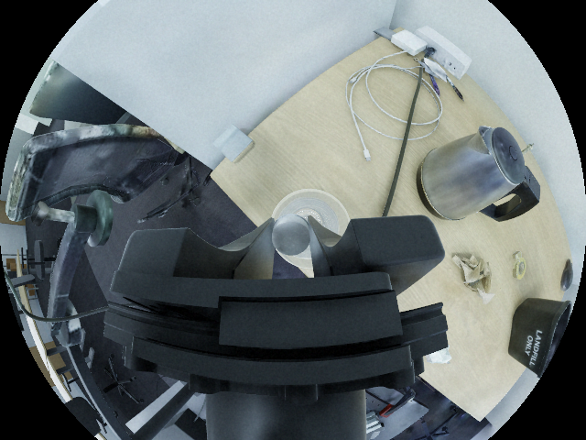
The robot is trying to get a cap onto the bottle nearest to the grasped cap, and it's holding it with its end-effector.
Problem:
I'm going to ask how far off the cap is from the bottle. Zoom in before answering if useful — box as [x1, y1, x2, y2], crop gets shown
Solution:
[230, 180, 330, 280]
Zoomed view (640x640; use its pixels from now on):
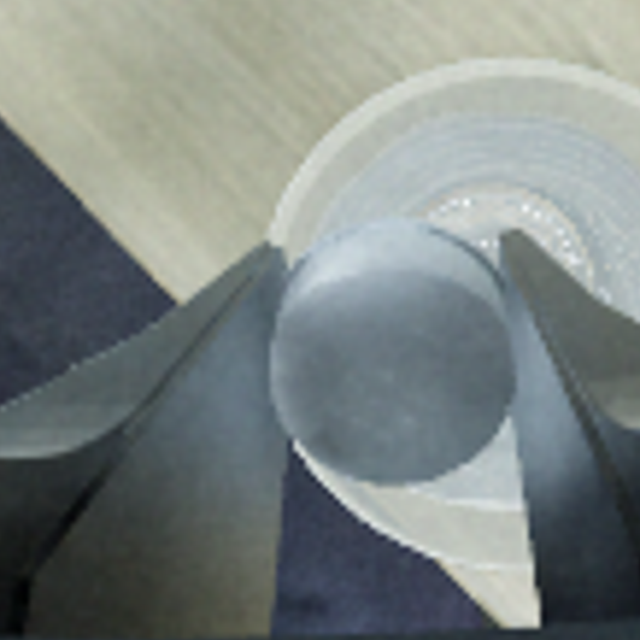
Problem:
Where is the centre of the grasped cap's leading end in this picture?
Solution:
(394, 336)
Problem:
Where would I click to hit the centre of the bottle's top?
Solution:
(488, 286)
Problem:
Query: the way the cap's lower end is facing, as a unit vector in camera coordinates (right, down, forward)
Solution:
[0.02, -0.35, 0.94]
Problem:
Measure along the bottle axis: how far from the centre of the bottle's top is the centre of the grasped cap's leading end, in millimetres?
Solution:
Can't tell exactly from nearly end-on: about 0 to 11 mm. A side view would settle it.
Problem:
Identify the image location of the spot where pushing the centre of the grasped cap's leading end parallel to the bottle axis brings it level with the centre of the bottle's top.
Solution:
(402, 338)
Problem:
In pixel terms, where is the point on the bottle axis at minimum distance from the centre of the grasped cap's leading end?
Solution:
(485, 281)
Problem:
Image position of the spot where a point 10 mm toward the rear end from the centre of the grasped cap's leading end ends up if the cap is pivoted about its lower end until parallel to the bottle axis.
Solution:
(383, 333)
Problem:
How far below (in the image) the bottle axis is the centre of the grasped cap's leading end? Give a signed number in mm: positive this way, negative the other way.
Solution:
6.2
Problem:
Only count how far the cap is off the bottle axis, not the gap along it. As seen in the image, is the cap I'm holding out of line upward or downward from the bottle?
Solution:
downward
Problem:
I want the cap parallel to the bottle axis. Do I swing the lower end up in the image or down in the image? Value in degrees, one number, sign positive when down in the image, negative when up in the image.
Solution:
25
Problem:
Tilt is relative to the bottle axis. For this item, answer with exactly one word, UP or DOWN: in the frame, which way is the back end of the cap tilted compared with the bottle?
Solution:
DOWN
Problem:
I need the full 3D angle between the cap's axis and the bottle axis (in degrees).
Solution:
26
